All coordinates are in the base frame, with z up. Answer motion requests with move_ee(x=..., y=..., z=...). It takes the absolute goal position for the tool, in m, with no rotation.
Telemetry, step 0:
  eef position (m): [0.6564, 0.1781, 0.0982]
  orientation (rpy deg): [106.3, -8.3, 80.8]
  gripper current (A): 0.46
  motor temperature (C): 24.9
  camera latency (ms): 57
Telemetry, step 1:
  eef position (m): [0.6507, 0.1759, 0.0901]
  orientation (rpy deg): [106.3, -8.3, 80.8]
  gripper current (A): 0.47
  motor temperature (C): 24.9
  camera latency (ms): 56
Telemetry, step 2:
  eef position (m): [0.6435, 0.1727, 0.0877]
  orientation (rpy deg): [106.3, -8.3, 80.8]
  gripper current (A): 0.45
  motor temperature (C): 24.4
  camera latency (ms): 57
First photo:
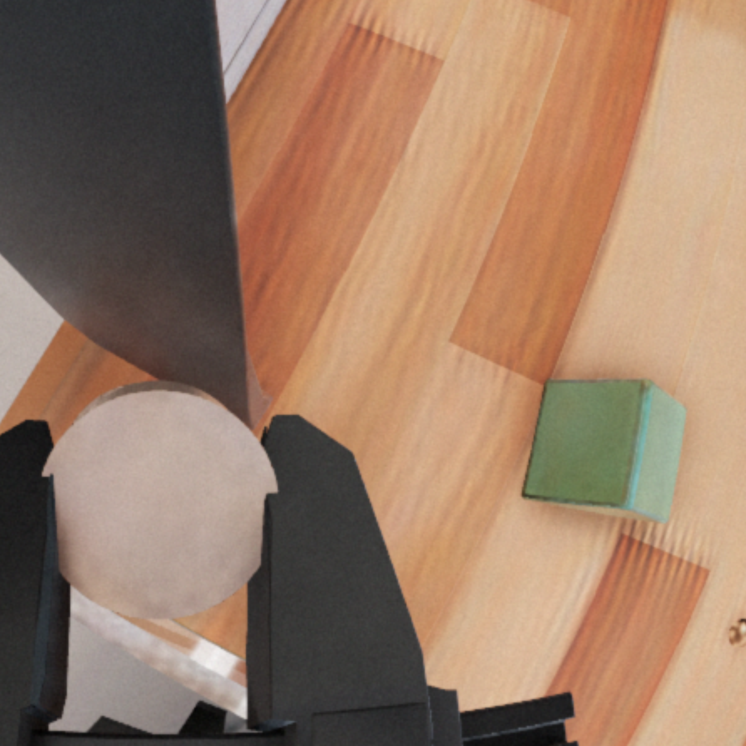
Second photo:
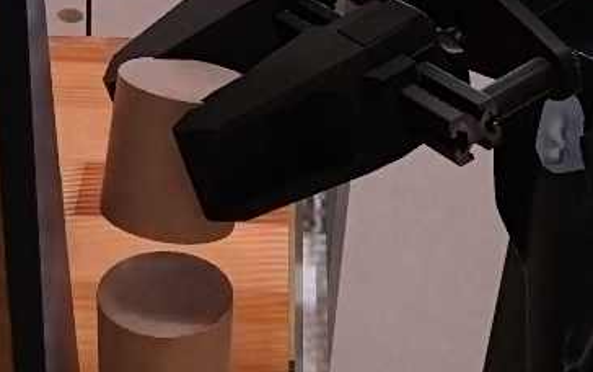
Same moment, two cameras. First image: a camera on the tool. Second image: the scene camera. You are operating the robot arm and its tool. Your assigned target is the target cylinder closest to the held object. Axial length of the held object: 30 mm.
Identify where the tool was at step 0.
[0.6564, 0.1781, 0.0982]
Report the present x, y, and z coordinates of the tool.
[0.6435, 0.1727, 0.0877]
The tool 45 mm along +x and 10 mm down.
move_ee(x=0.6885, y=0.1727, z=0.0777)
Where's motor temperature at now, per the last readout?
24.4 C
